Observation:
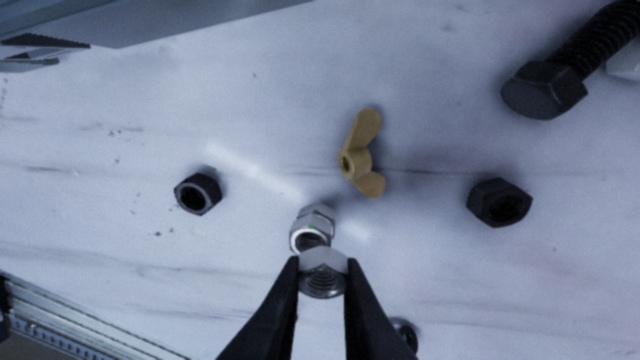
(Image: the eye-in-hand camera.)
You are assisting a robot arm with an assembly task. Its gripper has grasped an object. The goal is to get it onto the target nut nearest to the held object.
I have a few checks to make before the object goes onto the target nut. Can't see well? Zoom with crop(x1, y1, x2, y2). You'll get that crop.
crop(250, 190, 400, 340)
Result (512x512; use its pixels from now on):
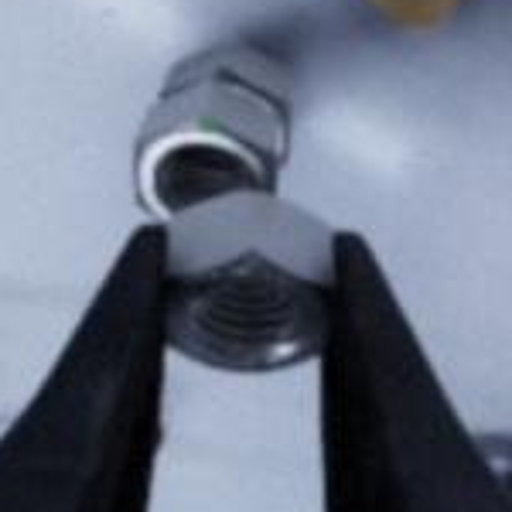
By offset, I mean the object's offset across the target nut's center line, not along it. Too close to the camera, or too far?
Too close.
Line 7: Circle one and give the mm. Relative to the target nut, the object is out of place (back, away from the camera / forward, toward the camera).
Forward, toward the camera, 2 mm
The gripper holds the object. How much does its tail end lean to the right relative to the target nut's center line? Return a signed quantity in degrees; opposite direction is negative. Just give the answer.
6
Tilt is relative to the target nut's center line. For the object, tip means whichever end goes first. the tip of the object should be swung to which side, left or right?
right
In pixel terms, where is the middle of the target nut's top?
[202, 185]
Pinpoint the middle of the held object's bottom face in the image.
[248, 246]
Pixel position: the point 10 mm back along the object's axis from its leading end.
[246, 310]
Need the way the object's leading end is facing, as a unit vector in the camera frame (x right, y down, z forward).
[0.03, -0.51, 0.86]
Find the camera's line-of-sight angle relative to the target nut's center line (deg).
42 degrees
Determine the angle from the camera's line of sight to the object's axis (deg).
52 degrees
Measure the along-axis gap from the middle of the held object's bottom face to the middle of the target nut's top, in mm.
12 mm
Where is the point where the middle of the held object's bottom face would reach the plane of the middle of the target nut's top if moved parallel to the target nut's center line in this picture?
[256, 188]
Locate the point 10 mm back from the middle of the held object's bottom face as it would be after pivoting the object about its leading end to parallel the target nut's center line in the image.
[240, 304]
